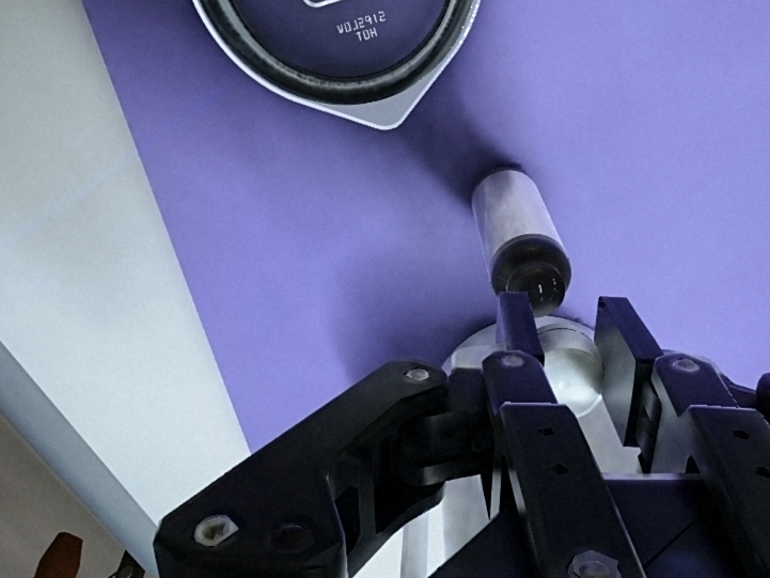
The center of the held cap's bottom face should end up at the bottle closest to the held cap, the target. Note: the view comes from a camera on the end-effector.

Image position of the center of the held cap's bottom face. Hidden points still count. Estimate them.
(556, 359)

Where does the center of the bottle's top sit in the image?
(537, 294)

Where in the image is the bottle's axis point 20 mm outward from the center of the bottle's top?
(550, 335)

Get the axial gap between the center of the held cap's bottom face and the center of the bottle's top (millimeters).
20.5 mm

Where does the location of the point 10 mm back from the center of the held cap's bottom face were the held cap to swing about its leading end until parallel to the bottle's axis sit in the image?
(564, 383)

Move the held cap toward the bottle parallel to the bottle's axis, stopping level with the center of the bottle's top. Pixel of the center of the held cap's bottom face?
(542, 316)

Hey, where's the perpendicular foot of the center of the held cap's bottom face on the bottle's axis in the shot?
(551, 336)

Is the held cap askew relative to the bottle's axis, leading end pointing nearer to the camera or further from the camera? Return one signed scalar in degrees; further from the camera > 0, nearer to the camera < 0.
10

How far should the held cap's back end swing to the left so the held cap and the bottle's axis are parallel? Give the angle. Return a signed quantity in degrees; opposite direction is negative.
0

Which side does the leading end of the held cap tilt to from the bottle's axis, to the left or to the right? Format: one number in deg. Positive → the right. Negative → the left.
0

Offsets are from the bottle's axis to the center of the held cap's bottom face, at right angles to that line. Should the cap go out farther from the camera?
No

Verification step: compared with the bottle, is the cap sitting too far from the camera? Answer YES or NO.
YES
